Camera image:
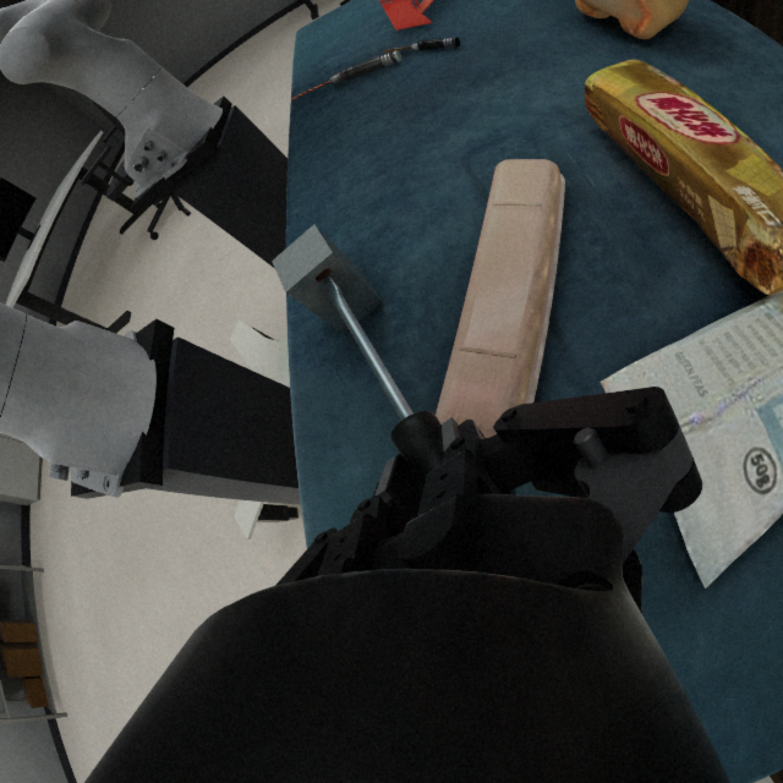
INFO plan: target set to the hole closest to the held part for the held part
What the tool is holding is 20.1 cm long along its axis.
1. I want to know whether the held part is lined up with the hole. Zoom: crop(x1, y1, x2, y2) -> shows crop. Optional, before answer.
crop(280, 200, 410, 330)
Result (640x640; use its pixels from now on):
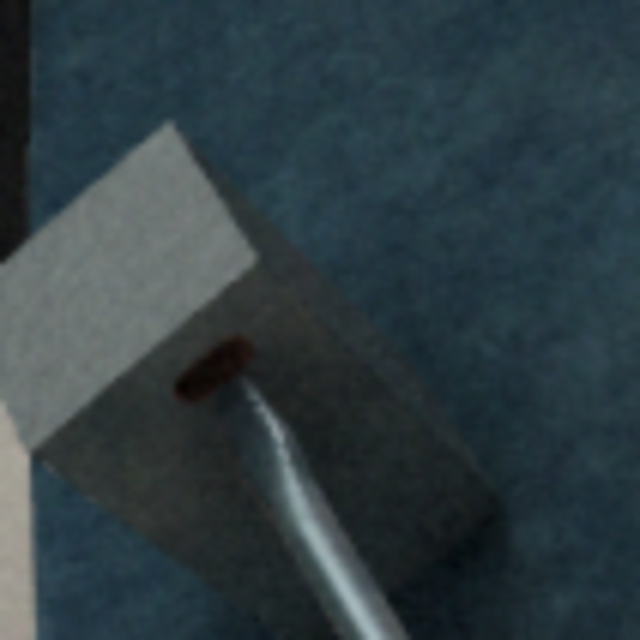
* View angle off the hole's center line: 43 degrees
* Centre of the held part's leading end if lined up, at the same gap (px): (221, 384)

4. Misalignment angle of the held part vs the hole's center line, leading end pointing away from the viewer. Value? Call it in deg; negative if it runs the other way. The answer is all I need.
1

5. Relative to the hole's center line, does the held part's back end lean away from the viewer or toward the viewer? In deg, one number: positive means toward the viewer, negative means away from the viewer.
1
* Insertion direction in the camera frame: [-0.44, -0.77, 0.46]
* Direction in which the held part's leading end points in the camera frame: [-0.45, -0.76, 0.47]
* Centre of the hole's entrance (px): (213, 370)

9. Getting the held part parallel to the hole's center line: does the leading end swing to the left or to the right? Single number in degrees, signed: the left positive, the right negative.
-1

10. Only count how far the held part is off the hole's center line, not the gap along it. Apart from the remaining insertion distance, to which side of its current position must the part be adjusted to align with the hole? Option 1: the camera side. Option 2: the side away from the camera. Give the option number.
1

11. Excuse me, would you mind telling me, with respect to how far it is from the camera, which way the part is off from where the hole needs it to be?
Too far from the camera
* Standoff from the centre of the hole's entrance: 2.8 mm
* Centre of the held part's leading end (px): (230, 396)
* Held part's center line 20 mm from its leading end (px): (293, 501)
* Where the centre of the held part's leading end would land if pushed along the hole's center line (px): (222, 382)
